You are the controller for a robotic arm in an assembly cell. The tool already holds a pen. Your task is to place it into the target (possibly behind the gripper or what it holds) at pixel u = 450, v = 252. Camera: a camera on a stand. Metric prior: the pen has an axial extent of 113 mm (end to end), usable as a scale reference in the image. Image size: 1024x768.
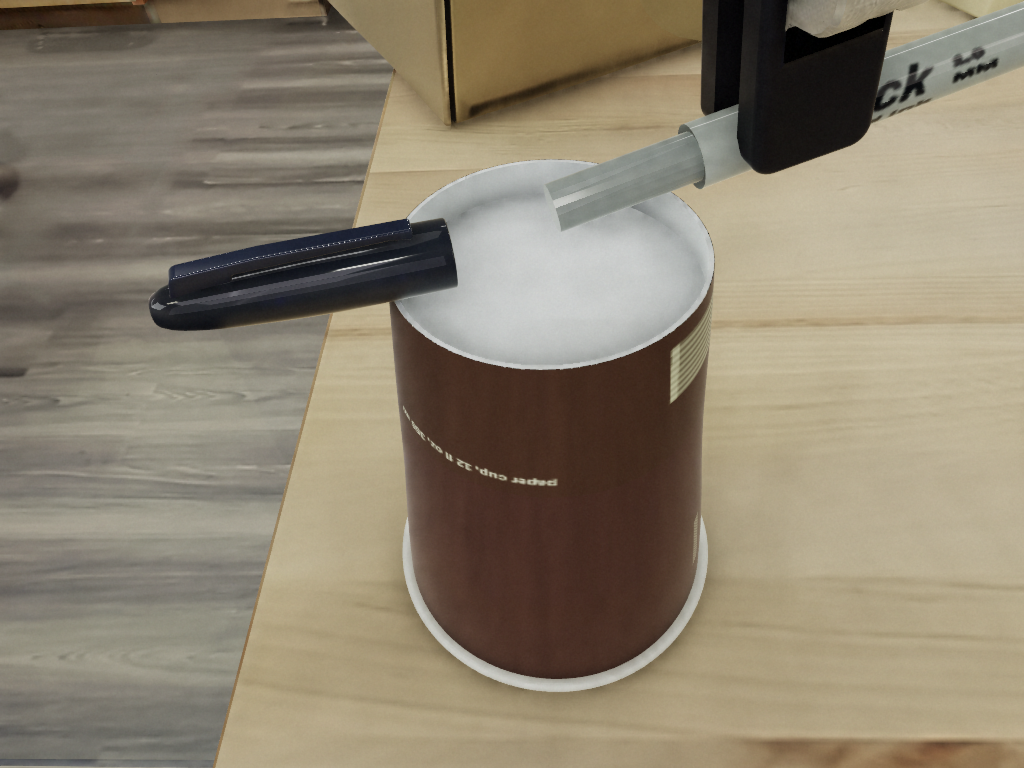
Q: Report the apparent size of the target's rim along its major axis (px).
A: 60 px
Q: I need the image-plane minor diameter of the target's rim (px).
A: 5 px
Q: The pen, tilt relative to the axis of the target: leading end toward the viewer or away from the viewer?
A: Away
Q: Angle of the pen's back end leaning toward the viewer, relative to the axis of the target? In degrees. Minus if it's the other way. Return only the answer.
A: 5
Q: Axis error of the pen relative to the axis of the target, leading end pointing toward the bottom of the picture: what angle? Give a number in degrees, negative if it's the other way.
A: 9
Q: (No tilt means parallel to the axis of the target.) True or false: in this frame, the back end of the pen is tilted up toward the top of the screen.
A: True
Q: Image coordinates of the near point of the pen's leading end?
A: [555, 207]
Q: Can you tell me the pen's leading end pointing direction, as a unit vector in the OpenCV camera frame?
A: [-0.94, 0.35, 0.00]
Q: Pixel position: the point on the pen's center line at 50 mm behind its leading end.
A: [813, 111]
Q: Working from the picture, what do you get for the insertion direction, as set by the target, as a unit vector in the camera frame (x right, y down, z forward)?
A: [-0.97, 0.22, -0.12]
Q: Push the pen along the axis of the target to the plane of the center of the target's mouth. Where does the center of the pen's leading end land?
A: [445, 229]
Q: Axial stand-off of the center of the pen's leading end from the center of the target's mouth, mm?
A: 19.6 mm
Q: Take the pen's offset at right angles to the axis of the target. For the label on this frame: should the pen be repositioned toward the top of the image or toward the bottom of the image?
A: Bottom
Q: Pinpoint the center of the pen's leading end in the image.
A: [552, 208]
